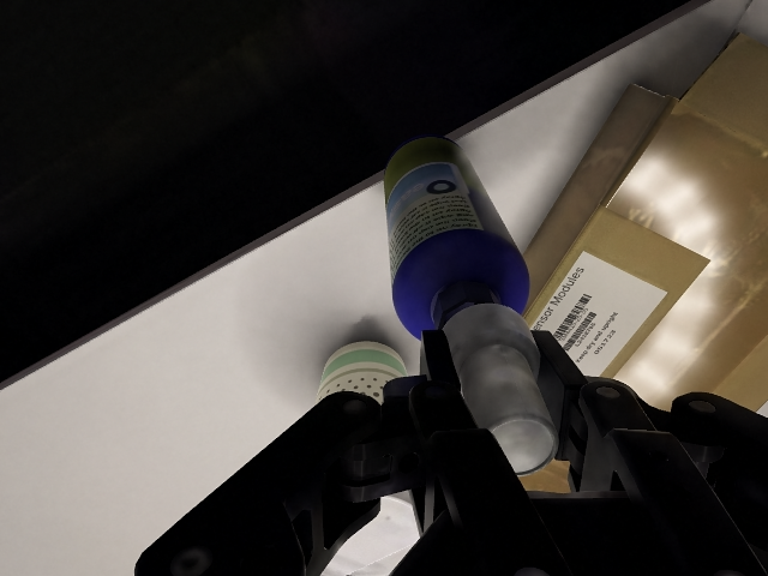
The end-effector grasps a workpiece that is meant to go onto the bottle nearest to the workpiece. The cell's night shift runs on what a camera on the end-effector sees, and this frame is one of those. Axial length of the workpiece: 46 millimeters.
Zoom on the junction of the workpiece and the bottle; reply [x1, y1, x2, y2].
[340, 220, 610, 490]
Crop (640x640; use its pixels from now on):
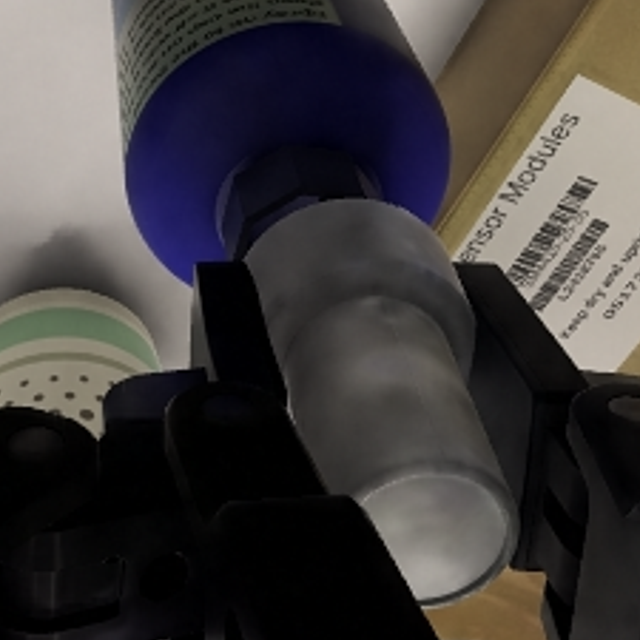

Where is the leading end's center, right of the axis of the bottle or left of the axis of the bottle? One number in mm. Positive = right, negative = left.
2.2

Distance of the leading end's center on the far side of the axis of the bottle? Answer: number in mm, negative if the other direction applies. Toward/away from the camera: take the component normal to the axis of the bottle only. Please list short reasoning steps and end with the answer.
Leading end at (342, 295), bottle at (313, 256)
Gap along the axis ≈ 12.7 mm
Pushed straight on, it lands at (325, 240)
Its miss has a component of 11.6 px towards the camera
Scale that way ≈ 5.88 px/mm
Offset = 11.6 / 5.88 = 2.0 mm
=> -2.0

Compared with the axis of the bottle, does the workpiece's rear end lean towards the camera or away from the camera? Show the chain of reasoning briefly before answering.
If it were straight, the workpiece would be seen about 38° from end-on
It's seen about 34° from end-on
Its rear end leans 38 - 34 = 4° towards the camera, so its leading end points away from the camera
=> towards

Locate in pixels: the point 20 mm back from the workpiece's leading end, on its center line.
(373, 386)

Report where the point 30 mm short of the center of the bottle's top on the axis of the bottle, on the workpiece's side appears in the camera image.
(356, 398)
